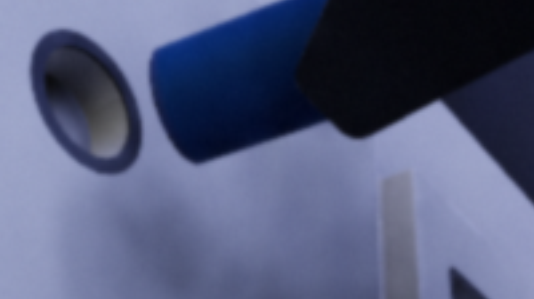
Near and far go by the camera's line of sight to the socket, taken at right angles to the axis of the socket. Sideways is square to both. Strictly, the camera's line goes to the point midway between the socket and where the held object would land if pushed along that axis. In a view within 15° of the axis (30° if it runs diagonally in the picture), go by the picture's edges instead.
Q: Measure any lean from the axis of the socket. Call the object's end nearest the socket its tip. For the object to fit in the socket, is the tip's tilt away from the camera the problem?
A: No
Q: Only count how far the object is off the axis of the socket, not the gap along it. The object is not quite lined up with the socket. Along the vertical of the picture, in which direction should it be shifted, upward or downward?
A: Upward
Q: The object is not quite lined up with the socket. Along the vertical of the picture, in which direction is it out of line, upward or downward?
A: Downward
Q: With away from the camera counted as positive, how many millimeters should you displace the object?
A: 3.6 mm
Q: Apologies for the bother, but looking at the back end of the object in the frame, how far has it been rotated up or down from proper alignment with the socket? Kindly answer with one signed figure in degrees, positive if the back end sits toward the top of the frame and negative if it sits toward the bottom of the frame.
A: -7.1°
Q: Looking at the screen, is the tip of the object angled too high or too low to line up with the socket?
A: Too high
